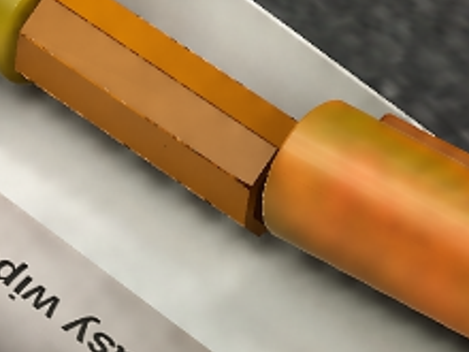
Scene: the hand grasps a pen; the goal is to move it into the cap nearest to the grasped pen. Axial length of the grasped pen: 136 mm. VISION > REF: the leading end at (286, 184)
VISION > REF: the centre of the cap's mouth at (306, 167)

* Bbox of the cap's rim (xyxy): [265, 106, 348, 228]
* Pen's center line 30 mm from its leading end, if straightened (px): (77, 71)
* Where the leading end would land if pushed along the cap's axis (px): (302, 193)
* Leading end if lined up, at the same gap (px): (290, 158)
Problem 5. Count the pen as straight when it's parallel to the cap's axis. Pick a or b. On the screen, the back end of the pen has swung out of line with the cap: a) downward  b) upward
b
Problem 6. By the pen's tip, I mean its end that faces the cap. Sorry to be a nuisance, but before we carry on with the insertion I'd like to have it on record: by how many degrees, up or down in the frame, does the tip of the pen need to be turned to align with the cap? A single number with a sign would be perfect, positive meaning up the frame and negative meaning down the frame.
+5°
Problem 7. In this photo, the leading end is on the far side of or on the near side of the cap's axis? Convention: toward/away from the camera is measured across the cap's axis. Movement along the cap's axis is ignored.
Far side
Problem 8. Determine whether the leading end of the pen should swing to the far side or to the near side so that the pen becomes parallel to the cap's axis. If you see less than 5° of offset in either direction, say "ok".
ok
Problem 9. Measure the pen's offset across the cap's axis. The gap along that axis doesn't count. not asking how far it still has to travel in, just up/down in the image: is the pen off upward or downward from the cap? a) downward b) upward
a
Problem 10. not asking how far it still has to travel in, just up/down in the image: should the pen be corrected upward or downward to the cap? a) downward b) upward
b
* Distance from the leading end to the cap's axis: 3 mm
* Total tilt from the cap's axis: 5°
